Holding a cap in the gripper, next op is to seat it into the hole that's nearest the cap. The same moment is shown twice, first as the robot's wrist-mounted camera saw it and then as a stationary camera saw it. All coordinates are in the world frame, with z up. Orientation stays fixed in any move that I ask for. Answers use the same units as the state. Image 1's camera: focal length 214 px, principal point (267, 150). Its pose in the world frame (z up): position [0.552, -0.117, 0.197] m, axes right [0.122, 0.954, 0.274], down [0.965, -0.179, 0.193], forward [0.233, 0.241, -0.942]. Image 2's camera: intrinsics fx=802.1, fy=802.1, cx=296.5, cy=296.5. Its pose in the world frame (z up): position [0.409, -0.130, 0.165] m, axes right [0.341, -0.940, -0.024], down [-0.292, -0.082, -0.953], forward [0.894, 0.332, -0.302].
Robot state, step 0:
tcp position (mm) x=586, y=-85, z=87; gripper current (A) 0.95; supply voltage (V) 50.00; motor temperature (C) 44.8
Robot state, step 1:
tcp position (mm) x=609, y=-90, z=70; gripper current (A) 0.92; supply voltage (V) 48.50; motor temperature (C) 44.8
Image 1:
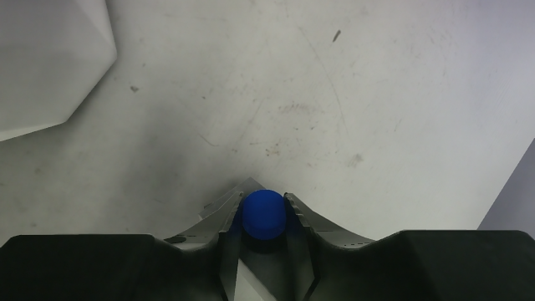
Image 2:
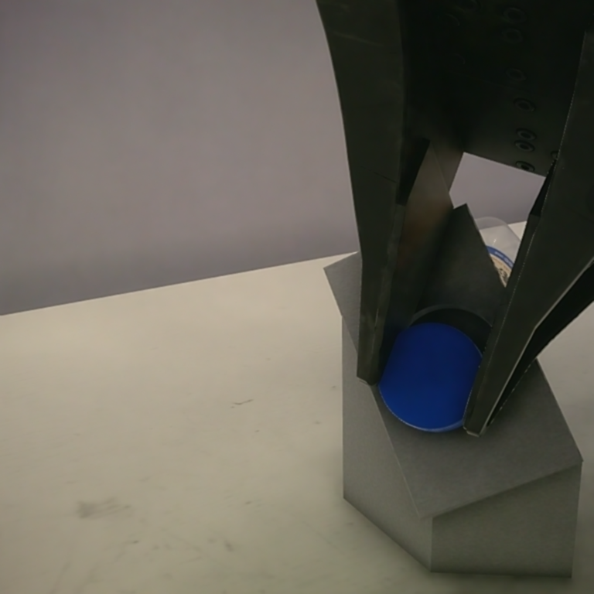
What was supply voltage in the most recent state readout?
48.50 V
